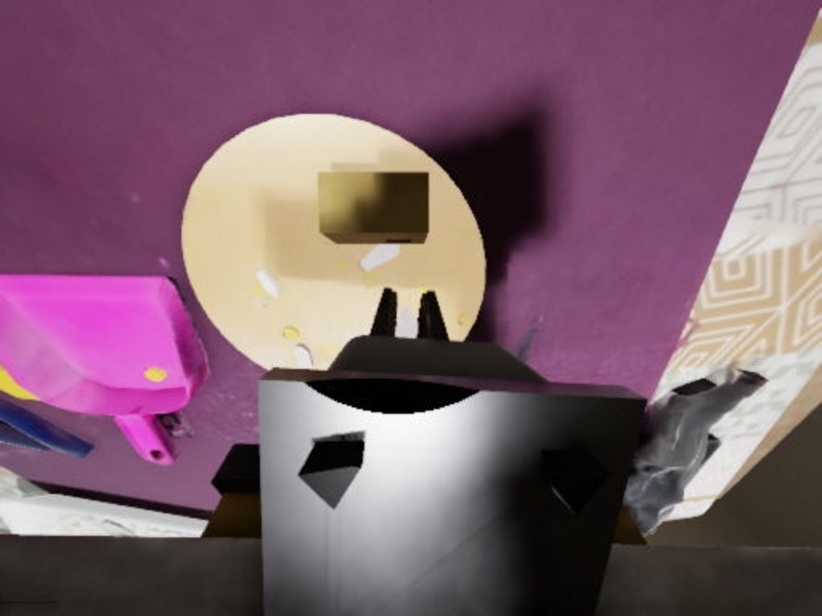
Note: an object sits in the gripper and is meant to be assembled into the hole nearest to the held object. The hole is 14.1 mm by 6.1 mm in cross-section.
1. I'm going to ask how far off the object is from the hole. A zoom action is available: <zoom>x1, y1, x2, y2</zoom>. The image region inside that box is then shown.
<zoom>320, 160, 510, 350</zoom>
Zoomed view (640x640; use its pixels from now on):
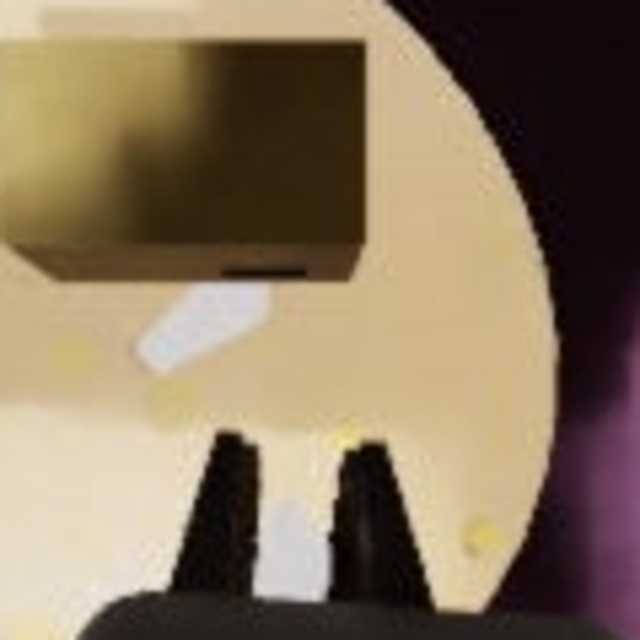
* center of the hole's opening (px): [263, 272]
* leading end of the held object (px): [287, 494]
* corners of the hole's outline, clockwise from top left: [220, 268], [306, 268], [305, 276], [223, 276]
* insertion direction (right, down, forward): [-0.01, -1.00, -0.06]
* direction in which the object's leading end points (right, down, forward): [-0.04, -1.00, -0.09]
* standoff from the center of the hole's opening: 36 mm
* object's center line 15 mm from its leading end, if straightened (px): [288, 591]
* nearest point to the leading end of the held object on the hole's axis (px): [266, 490]
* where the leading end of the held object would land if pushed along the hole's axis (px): [284, 253]
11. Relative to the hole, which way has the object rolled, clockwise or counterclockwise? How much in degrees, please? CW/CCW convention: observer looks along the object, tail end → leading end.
Unclear from this view: somewhere between 25 degrees clockwise and 8 degrees counterclockwise. A closer look or another angle would help.
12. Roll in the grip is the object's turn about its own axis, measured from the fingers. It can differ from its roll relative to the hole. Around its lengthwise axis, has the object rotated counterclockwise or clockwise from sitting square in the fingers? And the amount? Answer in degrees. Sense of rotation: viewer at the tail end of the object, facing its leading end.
Can't tell exactly from this view: somewhere between 18 degrees clockwise and 14 degrees counterclockwise. A closer look or another angle would help.
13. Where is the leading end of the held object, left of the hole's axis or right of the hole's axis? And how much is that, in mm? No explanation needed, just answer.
right, 3 mm
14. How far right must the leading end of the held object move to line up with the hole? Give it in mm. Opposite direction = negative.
-3
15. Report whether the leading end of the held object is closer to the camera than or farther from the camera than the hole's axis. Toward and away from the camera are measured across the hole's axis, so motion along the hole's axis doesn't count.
closer
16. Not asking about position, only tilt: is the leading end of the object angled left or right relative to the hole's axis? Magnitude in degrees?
left, 2 degrees
